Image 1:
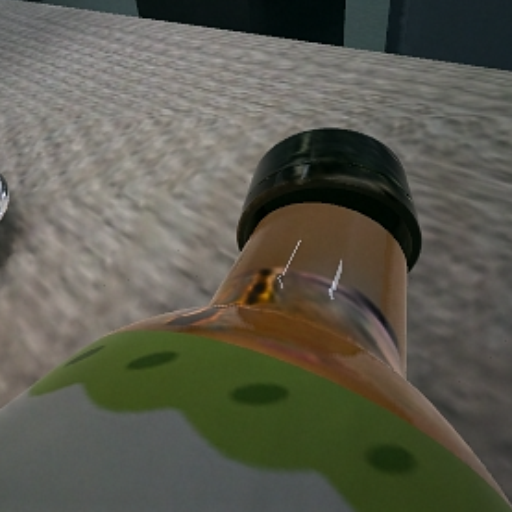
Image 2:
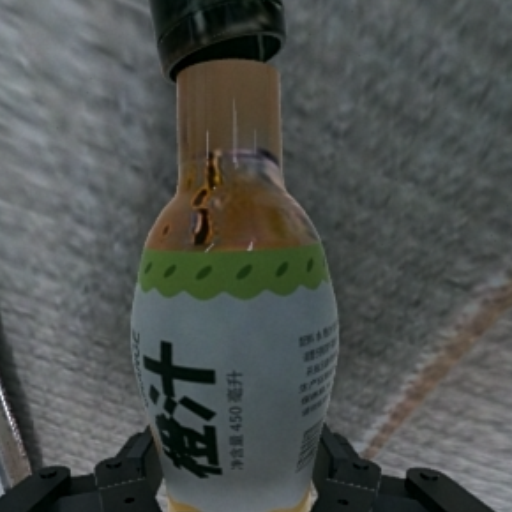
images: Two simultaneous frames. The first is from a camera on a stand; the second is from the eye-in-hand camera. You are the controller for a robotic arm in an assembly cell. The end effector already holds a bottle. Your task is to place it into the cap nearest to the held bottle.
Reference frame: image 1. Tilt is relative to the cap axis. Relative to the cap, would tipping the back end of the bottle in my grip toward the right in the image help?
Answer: Yes
